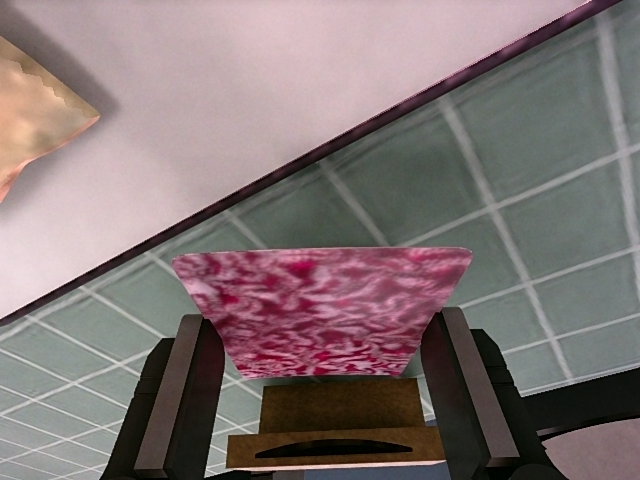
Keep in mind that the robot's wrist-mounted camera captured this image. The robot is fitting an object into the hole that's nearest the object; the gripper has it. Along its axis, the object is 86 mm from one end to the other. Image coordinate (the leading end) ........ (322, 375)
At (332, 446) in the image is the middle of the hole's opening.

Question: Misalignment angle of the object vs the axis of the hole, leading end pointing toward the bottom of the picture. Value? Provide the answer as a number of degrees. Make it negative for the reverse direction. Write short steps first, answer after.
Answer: Leading end at (322, 375)
50 mm back along its center line: (322, 324)
If it were straight, that would be at (300, 331)
The difference has a component of 7.3 px toward the top of the picture
At about 3.8 px/mm, that's 7.3 / 3.8 = 1.9 mm
Its rear end leans asin(1.9 / 50) = 2° that way, so its leading end points toward the bottom of the picture
Answer: 2
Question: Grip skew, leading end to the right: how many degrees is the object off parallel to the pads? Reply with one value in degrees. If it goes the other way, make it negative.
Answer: 0
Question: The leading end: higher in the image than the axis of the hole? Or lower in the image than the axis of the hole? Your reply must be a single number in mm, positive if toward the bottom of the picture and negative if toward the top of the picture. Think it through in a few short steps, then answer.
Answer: Leading end at (322, 375), hole at (332, 446)
Gap along the axis ≈ 24.8 mm
Pushed straight in, it lands at (328, 389)
Its miss has a component of 57.9 px toward the top of the picture
Scale that way ≈ 2.71 px/mm
Offset = 57.9 / 2.71 = 21.4 mm
Answer: -21.4
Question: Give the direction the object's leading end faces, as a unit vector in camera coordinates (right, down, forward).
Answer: [0.00, 0.55, 0.83]
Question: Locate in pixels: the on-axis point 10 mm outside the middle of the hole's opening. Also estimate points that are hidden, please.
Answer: (329, 445)
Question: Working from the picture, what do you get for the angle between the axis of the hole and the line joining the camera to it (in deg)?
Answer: 6 deg
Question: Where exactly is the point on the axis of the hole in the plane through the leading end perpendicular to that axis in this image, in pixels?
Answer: (325, 441)
